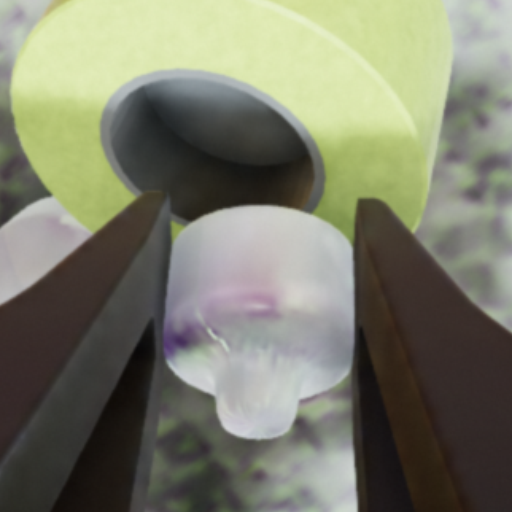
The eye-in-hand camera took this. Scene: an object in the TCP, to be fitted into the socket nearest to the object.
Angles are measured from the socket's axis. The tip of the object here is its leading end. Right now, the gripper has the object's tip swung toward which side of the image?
Left
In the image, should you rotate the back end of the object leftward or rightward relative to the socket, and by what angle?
Leftward, 13°
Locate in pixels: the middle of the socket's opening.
x=210, y=158
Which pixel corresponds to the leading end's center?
x=262, y=259
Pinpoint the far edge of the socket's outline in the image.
x=189, y=221
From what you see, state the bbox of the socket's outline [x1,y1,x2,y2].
[110, 78, 314, 231]
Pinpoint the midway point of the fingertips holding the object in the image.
x=262, y=238
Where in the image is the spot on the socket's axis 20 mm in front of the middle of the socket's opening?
x=160, y=281
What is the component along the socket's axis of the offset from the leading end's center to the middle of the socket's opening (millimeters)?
11.6
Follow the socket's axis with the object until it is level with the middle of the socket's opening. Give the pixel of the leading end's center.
x=285, y=189
